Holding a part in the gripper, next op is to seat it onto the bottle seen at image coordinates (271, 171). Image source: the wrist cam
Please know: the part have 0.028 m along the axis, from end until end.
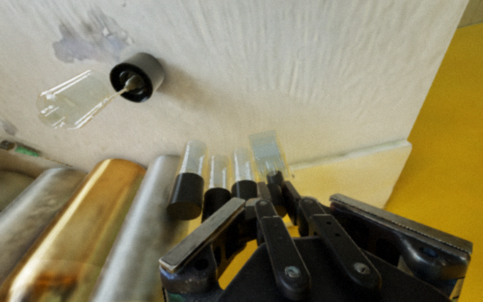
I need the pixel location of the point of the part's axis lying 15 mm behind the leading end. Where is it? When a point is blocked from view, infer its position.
(273, 202)

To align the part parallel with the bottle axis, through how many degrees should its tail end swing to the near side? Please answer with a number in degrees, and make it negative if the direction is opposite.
-7

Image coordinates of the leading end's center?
(270, 190)

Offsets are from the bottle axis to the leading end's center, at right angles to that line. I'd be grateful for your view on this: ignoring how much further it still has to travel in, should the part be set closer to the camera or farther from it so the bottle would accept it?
closer

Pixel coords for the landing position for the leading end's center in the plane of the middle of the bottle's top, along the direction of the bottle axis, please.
(267, 176)

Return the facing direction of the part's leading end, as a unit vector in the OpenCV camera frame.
[-0.04, -0.53, 0.85]

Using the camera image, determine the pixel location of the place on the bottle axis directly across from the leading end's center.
(275, 185)

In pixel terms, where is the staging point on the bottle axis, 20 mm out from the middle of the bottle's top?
(275, 187)

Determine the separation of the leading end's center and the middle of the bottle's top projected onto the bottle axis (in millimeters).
18.0
